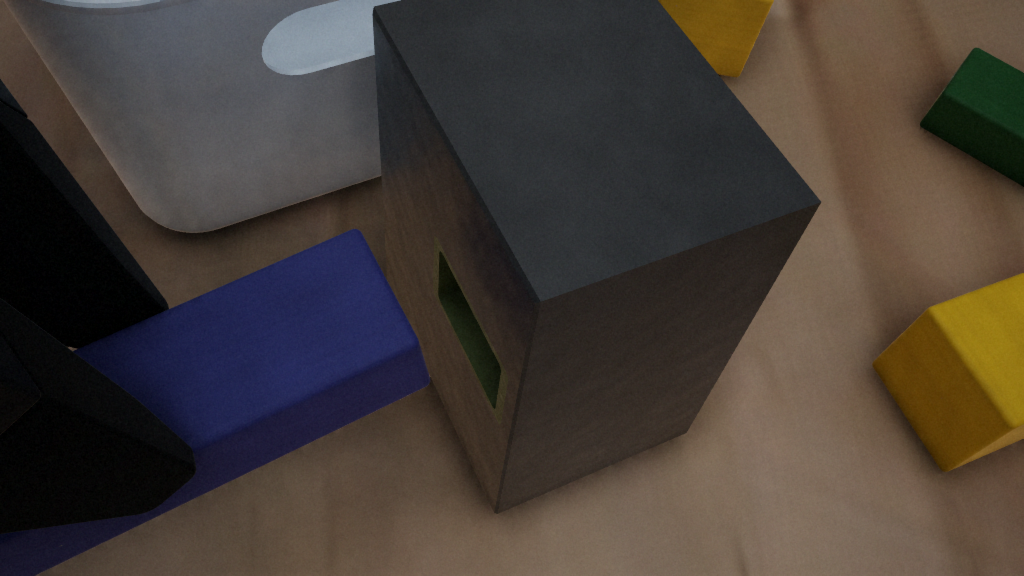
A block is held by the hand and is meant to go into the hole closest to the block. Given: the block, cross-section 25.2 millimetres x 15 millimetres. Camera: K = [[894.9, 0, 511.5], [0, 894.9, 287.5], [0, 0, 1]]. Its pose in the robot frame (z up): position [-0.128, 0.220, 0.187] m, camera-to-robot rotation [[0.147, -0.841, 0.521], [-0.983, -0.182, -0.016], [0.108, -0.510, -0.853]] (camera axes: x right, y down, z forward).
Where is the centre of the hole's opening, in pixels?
[467, 329]
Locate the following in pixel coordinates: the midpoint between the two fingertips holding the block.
[168, 395]
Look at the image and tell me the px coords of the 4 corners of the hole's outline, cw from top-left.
[439, 248], [501, 368], [494, 411], [438, 297]
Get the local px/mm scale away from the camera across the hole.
1.4
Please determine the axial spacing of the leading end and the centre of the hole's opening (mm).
12.2
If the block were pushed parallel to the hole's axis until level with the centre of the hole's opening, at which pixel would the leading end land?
[464, 281]
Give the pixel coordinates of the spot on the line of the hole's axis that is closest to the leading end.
[402, 352]
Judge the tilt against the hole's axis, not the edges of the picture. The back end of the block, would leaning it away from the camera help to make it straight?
No
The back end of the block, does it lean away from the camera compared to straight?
Yes
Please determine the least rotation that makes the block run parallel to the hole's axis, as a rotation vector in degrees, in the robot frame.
[7, 4, -3]
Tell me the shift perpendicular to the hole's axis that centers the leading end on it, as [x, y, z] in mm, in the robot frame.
[-2.7, -1.8, -11.7]
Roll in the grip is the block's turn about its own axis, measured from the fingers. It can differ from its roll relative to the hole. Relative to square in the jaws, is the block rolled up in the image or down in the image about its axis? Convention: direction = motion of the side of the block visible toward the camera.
Down
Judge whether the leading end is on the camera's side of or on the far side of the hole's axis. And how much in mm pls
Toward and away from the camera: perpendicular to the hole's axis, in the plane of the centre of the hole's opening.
9.0 mm to the camera's side
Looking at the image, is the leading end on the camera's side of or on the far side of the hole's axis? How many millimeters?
9.0 mm to the camera's side
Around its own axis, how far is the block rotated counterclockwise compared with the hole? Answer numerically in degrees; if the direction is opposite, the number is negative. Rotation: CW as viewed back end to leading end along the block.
3
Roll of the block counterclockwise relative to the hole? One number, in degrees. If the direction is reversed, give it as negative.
3
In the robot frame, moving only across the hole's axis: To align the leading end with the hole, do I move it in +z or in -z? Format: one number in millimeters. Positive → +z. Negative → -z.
-11.7
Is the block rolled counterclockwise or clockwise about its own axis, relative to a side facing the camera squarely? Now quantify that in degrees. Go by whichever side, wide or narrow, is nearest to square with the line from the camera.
33° counterclockwise
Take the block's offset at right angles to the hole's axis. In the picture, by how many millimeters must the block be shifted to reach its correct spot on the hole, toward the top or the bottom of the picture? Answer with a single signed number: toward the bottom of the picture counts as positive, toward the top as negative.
+8.0 mm
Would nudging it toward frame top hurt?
Yes
